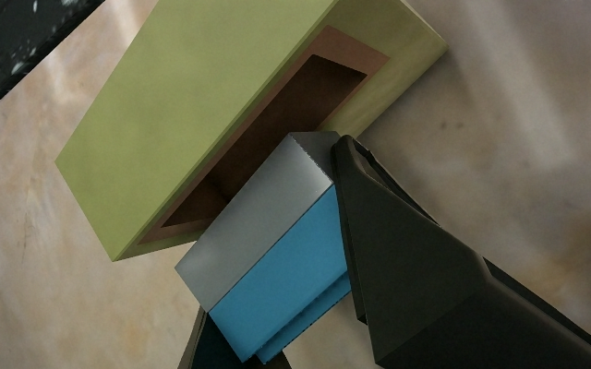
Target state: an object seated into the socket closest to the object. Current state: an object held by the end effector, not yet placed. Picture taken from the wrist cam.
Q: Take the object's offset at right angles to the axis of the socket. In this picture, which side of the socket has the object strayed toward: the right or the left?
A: It has strayed toward the left.
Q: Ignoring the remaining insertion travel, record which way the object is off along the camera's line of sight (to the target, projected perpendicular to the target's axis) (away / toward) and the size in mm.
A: Away, 22.1 mm
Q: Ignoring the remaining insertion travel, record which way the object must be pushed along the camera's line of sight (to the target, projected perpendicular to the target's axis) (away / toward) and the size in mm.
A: Toward, 22.1 mm
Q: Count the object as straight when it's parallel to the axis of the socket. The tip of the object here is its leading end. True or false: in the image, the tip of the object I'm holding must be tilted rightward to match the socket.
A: True
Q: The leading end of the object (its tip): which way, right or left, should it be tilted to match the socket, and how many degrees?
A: Right, 3°
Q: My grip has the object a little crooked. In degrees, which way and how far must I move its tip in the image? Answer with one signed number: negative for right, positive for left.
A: -3°
